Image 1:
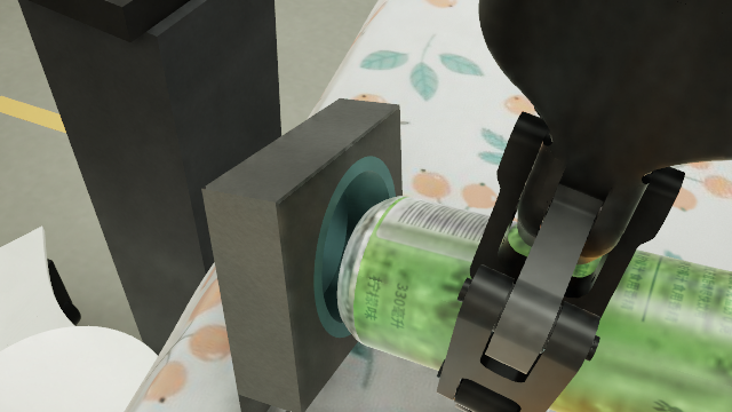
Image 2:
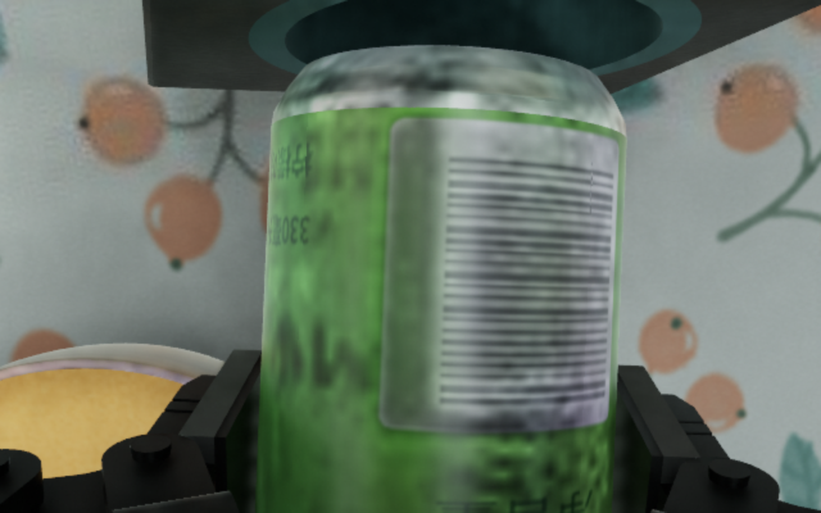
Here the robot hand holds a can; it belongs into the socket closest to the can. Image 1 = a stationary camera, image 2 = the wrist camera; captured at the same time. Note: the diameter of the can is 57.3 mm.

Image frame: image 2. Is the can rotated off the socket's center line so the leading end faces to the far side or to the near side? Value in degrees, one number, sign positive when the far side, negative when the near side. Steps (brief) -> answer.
If it were straight, the can would be seen about 77° from end-on
It's seen about 78° from end-on
Its rear end leans 78 - 77 = 1° to the far side, so its leading end points to the near side
=> -1
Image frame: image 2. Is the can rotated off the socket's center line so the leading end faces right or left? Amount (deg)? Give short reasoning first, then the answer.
Leading end at (449,81)
50 mm back along its center line: (437,385)
If it were straight, that would be at (456,386)
The difference has a component of 19.5 px left
At about 6.12 px/mm, that's 19.5 / 6.12 = 3.2 mm
Its rear end leans asin(3.2 / 50) = 4° that way, so its leading end points right
=> 4 deg right
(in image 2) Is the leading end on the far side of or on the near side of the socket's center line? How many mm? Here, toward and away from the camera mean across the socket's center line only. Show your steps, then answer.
Image 2: leading end at (449,81), socket at (471,44)
Image 1: leading end at (369,265), socket at (359,247)
Let g be the gap along the axis, d the offset away from image 2's camera, and s the offset to the right in image 2
s ≈ -3.6 mm
In image 2 it looks 5.8 mm out along the axis: 0.97 g + 0.26 d = 5.8
In image 1 it looks 6.0 mm across the axis (down is positive): 0.6 d - 0.8 s = 6.0
Solving: g = 4.6 mm, d = 5.2 mm
=> 5.2 mm to the far side
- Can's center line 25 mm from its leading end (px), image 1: (430,282)
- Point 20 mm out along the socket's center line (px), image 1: (408,257)
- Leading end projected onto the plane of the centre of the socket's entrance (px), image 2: (449,53)
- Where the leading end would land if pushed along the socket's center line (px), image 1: (358,262)
